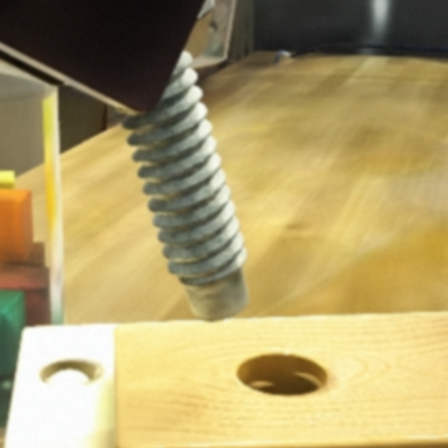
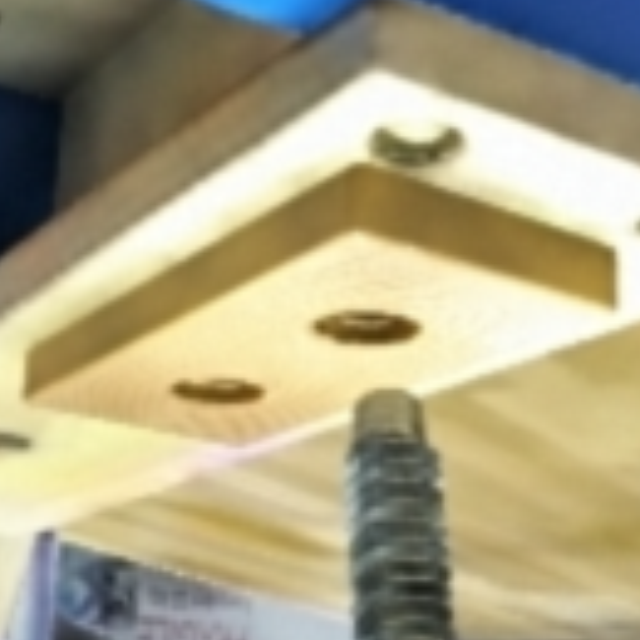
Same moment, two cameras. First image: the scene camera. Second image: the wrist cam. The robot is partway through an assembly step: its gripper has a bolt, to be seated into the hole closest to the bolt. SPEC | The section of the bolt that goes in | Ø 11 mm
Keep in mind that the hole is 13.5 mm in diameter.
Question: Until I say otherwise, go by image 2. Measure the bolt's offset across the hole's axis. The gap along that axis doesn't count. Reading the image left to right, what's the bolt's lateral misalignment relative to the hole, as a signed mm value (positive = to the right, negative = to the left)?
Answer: +2.5 mm
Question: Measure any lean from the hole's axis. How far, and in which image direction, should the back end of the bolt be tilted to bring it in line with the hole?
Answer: 5.4° to the left
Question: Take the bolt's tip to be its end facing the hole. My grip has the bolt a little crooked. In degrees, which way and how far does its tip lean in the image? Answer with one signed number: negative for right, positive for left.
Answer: 5.4°
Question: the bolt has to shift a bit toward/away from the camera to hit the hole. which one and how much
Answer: away, 10.0 mm
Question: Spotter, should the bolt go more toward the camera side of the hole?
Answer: No
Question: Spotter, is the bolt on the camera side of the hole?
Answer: Yes
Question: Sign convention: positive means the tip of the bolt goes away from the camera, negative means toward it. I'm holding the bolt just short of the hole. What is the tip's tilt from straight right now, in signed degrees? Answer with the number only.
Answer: 15.9
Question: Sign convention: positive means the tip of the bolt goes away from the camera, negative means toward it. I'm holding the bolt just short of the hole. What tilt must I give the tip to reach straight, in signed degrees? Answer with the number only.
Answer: -15.9
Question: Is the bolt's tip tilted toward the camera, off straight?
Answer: No.
